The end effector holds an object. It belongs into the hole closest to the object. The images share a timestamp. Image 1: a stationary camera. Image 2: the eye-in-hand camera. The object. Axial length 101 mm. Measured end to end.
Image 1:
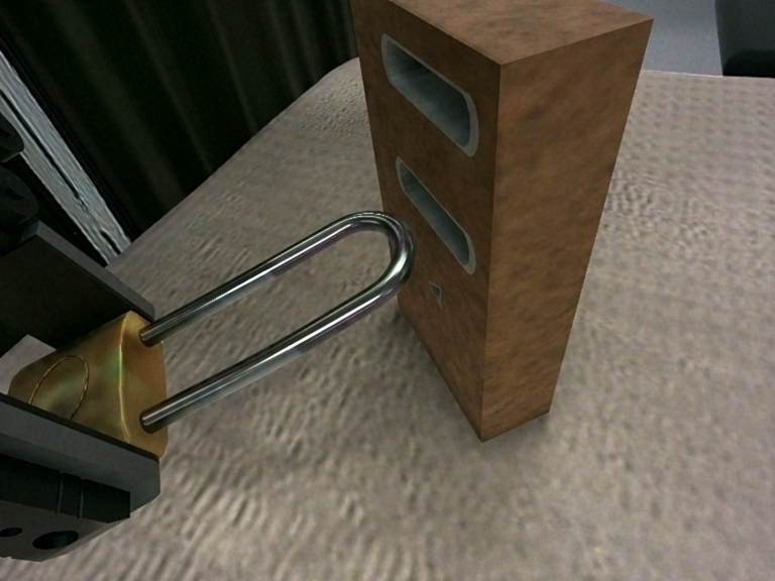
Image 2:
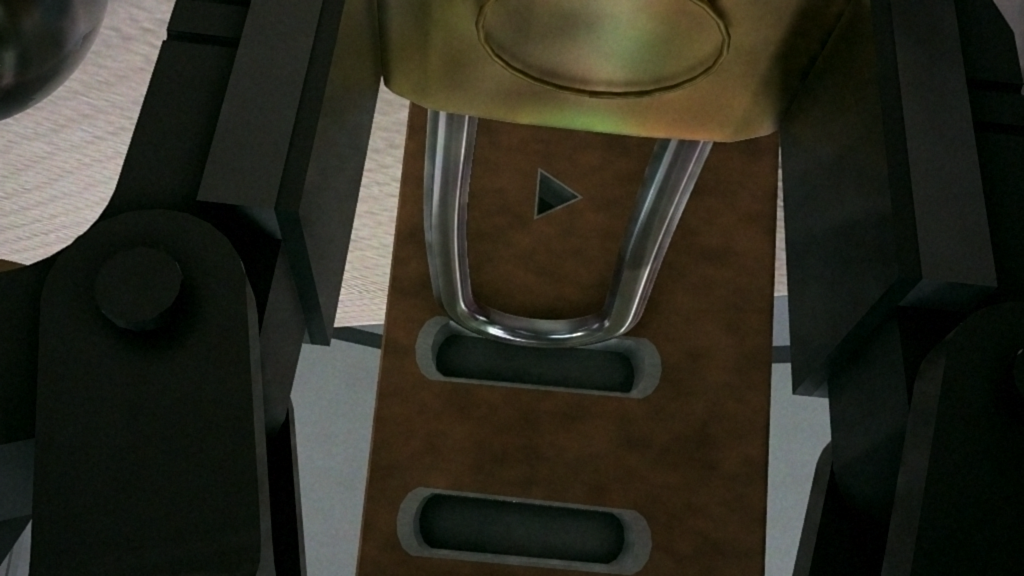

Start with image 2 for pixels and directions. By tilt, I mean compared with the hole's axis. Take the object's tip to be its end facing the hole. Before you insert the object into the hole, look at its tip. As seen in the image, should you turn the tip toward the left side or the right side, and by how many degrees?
The right side, 2.6 degrees
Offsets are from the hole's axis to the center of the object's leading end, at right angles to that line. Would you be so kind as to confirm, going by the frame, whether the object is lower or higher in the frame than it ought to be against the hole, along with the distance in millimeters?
Higher, 2.0 mm
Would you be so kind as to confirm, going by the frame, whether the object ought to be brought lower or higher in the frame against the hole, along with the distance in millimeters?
Lower, 2.0 mm
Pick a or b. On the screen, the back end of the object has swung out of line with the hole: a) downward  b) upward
b
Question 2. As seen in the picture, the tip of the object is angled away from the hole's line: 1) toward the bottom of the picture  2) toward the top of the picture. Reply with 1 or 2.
1
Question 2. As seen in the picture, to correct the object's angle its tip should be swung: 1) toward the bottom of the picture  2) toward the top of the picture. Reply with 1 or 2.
2
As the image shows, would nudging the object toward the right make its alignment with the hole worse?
No
